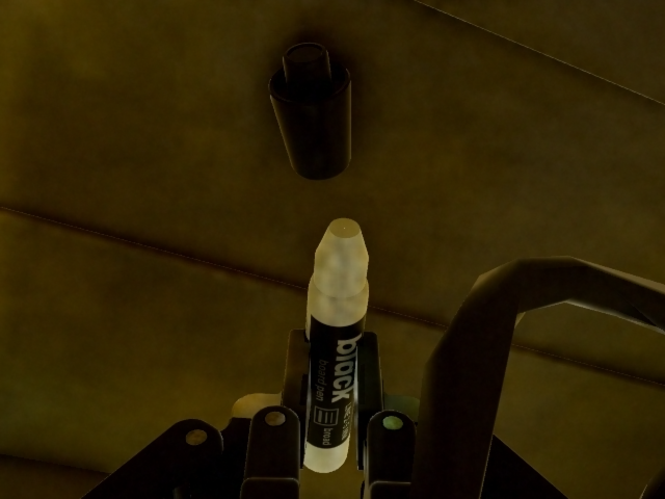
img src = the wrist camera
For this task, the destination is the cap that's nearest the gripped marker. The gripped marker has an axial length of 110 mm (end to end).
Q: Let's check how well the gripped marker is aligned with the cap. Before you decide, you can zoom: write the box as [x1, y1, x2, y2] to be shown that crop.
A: [190, 80, 470, 360]
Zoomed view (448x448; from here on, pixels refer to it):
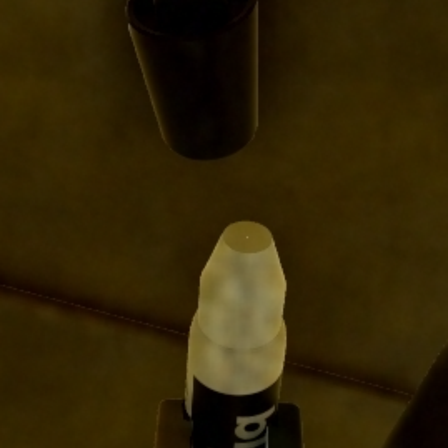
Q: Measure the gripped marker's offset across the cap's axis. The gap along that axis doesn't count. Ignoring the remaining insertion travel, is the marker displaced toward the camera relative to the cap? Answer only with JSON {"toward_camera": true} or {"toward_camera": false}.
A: {"toward_camera": true}
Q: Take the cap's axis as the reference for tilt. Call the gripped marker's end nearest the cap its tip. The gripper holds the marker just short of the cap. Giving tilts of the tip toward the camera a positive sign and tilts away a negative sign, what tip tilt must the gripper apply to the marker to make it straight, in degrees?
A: +4°
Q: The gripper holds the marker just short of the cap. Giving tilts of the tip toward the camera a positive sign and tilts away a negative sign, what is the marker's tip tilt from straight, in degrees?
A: -4°
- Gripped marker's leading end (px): (247, 236)
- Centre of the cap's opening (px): (210, 128)
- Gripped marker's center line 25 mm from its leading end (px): (237, 344)
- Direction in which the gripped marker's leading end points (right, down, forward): [0.06, -0.74, -0.67]
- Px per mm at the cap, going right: 6.3
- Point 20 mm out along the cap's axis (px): (223, 218)
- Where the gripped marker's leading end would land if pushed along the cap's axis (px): (240, 179)
